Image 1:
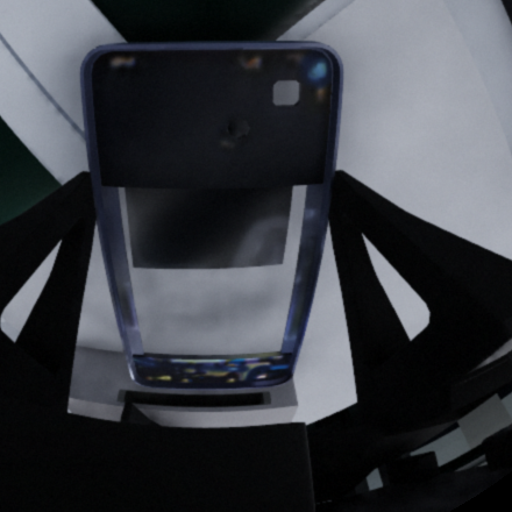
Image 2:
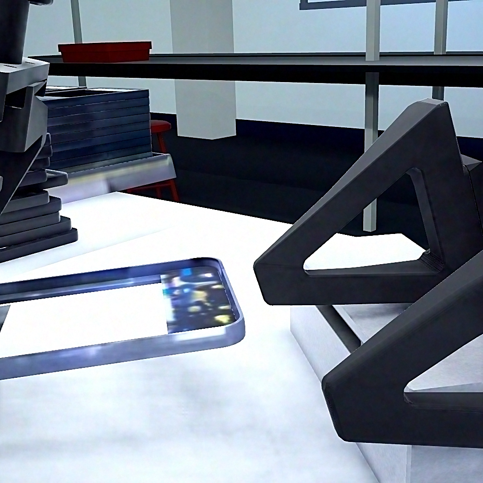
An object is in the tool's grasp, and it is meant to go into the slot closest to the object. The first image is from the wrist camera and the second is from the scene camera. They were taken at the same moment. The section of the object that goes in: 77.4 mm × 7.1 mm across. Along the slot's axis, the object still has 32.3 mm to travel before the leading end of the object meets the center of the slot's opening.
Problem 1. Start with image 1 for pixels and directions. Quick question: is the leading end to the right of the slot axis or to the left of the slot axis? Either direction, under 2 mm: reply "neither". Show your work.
Leading end at (212, 385), slot at (193, 400)
Gap along the axis ≈ 32.3 mm
Pushed straight in, it lands at (213, 407)
Its miss has a component of 19.0 px right
Scale that way ≈ 1.8 px/mm
Offset = 19.0 / 1.8 = 10.6 mm
Answer: right
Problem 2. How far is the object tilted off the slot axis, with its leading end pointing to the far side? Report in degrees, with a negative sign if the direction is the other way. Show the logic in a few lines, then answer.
Leading end at (212, 385)
50 mm back along its center line: (212, 328)
If it were straight, that would be at (210, 334)
The difference has a component of 5.2 px to the far side
At about 1.82 px/mm, that's 5.2 / 1.82 = 2.9 mm
Its back end leans asin(2.9 / 50) = 3° that way, so its leading end points to the near side
Answer: -3
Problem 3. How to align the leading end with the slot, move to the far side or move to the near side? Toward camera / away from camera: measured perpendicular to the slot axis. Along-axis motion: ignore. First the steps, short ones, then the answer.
Image 1: leading end at (212, 385), slot at (193, 400)
Image 2: leading end at (232, 293), slot at (325, 308)
Let g be the gap along the axis, d the offset away from image 1's camera, and s the offset to the right in image 1
s ≈ 10.6 mm
In image 1 it looks 7.6 mm out along the axis: 0.42 g + 0.91 d - 0.05 s = 7.6
In image 2 it looks 33.4 mm out along the axis: 0.97 g + 0.08 d + 0.25 s = 33.4
Solving: g = 32.2 mm, d = -5.9 mm
Answer: far side
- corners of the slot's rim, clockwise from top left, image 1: (125, 390), (262, 392), (264, 404), (123, 401)
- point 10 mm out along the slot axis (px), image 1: (192, 394)
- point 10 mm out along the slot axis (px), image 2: (298, 310)
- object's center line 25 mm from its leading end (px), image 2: (165, 302)
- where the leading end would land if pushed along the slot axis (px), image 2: (317, 285)
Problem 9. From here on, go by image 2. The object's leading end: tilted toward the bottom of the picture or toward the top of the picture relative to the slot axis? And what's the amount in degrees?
3 deg up
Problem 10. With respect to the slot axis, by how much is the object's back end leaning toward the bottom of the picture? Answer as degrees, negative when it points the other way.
3
